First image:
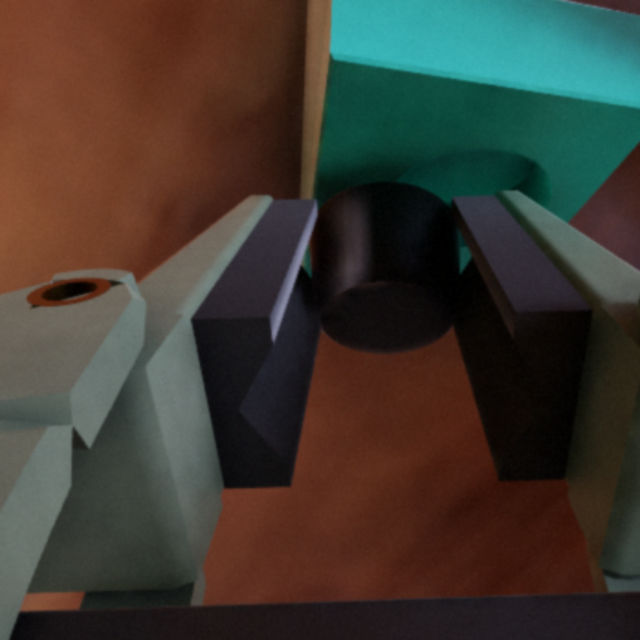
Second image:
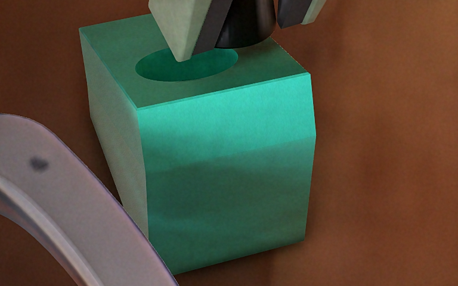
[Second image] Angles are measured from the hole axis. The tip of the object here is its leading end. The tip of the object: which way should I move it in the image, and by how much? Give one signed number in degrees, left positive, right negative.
-3.3°
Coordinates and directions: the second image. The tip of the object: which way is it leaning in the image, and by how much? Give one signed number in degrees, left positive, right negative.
3.3°
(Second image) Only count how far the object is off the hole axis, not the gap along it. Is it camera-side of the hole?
No.
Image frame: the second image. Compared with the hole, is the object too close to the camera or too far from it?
Too far
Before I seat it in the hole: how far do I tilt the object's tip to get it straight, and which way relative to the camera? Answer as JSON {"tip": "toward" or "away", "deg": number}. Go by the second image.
{"tip": "toward", "deg": 9.1}
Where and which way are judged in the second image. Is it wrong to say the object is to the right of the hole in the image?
No
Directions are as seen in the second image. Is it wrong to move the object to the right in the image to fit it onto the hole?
Yes
